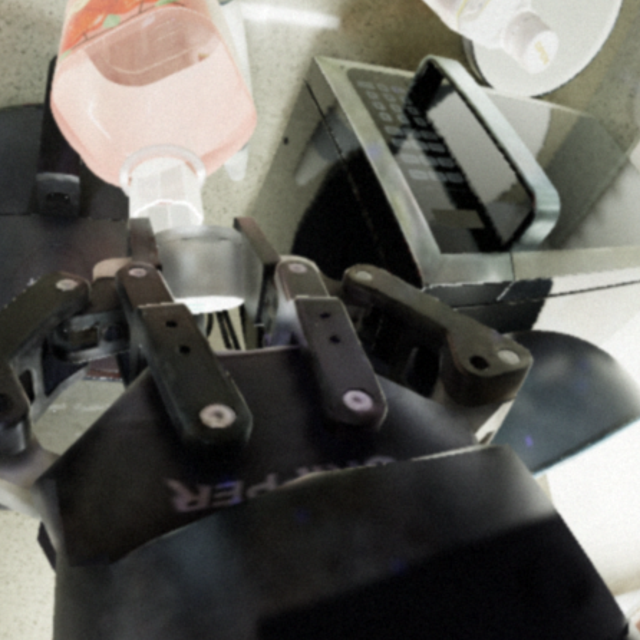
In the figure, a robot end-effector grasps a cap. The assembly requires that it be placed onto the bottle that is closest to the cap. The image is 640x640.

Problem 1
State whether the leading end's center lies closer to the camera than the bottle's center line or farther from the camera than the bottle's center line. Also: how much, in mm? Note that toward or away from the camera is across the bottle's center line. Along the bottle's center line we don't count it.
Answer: 0.7 mm closer

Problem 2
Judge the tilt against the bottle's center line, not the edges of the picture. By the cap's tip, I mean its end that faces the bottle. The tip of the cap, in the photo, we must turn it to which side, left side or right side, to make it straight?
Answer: left

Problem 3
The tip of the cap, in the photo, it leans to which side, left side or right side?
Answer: right

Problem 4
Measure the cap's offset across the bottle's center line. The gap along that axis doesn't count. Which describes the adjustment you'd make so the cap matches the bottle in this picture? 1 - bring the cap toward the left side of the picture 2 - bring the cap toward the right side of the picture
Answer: 1

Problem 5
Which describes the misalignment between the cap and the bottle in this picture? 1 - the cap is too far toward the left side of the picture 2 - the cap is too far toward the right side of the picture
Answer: 2

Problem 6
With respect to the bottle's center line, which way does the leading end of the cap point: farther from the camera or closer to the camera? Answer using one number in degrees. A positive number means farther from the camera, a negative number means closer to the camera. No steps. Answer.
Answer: -20.4

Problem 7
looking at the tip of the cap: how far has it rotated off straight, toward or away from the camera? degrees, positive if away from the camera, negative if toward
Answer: -20.4°

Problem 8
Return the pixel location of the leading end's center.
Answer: (194,238)

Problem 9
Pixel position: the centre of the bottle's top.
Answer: (166,223)

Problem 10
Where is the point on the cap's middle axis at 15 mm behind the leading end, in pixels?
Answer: (197,282)

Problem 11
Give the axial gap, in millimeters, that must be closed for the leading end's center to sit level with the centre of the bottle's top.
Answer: 8.5 mm

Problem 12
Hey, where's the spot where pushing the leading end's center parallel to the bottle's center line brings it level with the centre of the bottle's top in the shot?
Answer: (192,219)

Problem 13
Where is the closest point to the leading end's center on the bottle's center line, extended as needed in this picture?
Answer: (167,243)
